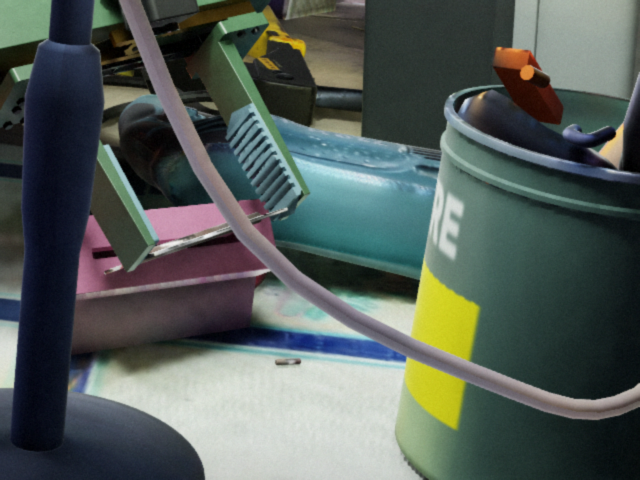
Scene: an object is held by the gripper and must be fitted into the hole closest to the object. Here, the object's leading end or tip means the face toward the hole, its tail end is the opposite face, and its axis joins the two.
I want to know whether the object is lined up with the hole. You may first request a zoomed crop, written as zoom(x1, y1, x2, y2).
zoom(0, 100, 280, 380)
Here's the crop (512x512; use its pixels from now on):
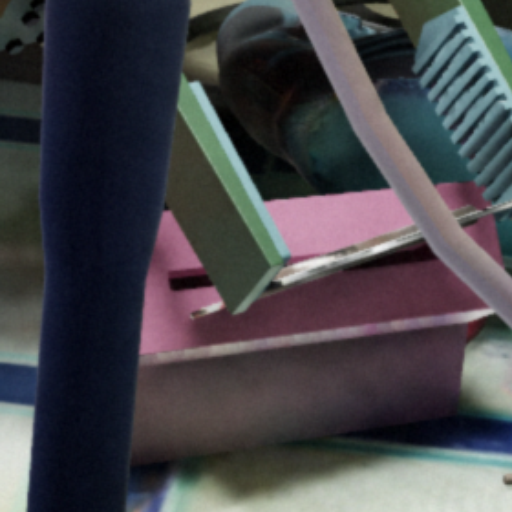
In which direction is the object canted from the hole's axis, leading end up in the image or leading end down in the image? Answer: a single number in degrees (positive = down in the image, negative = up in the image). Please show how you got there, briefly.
Leading end at [315, 274]
30 mm back along its center line: [378, 249]
If it were straight, that would be at [378, 248]
The difference has a component of 1.5 px down in the image
At about 4.38 px/mm, that's 1.5 / 4.38 = 0.3 mm
Its tail end leans asin(0.3 / 30) = 1° that way, so its leading end points up in the image
Final answer: -1
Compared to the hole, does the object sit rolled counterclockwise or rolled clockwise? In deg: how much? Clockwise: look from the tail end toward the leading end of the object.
counterclockwise, 10°
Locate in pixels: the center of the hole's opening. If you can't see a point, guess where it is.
[309, 265]
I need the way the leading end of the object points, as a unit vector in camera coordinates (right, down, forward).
[-0.56, 0.20, 0.80]
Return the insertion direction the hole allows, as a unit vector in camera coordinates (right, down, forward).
[-0.56, 0.21, 0.80]
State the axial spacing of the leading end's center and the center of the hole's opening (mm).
0.9 mm
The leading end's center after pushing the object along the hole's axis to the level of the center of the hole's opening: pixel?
[313, 275]
